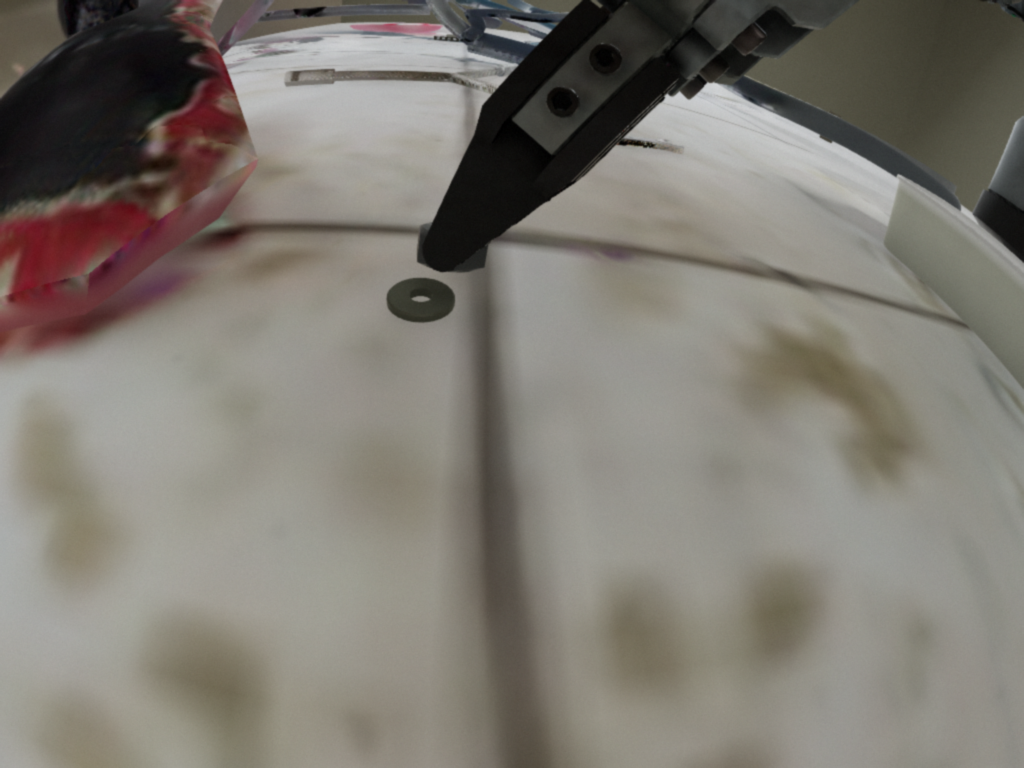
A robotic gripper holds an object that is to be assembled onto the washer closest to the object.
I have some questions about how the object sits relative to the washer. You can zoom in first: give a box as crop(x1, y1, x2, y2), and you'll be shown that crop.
crop(360, 170, 550, 360)
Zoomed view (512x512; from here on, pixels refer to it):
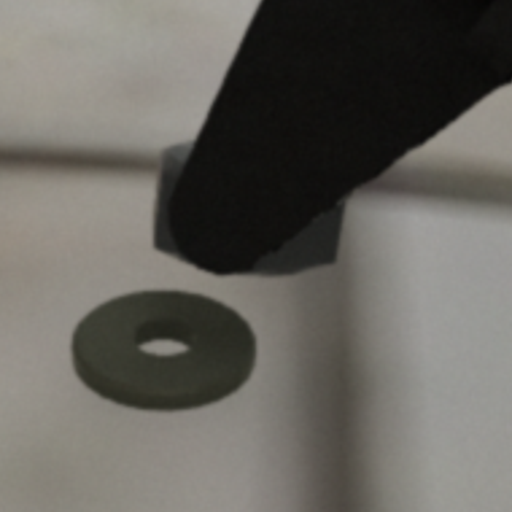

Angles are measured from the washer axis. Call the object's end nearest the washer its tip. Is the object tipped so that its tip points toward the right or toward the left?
Its tip points toward the left.

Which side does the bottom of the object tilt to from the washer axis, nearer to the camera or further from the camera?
nearer

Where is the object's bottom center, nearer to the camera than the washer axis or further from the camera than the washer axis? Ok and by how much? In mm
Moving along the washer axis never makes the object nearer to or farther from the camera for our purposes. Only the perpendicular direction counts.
further, 3.5 mm

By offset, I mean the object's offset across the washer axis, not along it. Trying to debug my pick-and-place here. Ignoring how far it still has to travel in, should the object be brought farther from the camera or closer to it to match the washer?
Closer
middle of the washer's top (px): (164, 336)
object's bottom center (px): (240, 249)
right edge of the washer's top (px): (257, 340)
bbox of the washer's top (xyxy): [71, 287, 256, 392]
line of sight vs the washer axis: 56.0°
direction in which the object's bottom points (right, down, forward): [-0.17, 0.84, 0.51]
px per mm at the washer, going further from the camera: 6.5
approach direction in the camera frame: [-0.14, 0.71, 0.69]
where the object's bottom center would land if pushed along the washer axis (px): (235, 317)
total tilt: 13.0°
